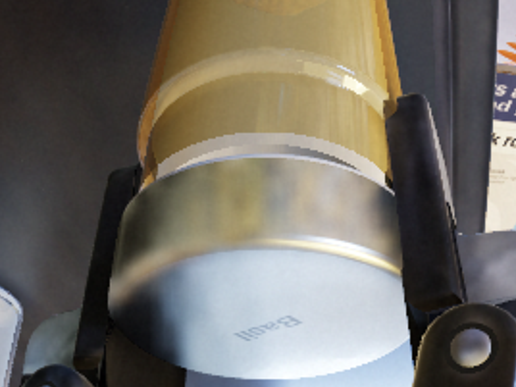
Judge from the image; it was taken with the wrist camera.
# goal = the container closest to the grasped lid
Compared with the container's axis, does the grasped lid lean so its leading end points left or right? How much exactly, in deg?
Left, 1°

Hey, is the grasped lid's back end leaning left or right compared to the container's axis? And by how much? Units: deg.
Right, 1°

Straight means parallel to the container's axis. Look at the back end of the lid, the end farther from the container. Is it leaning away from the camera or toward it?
Away

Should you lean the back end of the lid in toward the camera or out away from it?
toward

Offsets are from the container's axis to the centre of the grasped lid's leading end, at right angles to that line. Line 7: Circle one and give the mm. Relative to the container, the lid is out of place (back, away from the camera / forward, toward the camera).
Back, away from the camera, 4 mm

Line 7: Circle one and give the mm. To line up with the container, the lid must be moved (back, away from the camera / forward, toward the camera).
Forward, toward the camera, 4 mm

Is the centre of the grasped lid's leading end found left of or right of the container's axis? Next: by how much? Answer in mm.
0 mm

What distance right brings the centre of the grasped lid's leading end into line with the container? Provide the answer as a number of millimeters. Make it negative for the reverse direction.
0
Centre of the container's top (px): (271, 166)
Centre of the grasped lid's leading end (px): (267, 247)
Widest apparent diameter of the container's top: 266 px
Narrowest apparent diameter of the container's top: 176 px
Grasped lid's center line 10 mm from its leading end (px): (267, 307)
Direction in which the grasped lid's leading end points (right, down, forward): [-0.05, -0.77, 0.64]
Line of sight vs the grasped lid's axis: 58°
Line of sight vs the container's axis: 49°
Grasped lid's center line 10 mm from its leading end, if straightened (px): (265, 305)
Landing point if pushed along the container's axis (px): (269, 181)
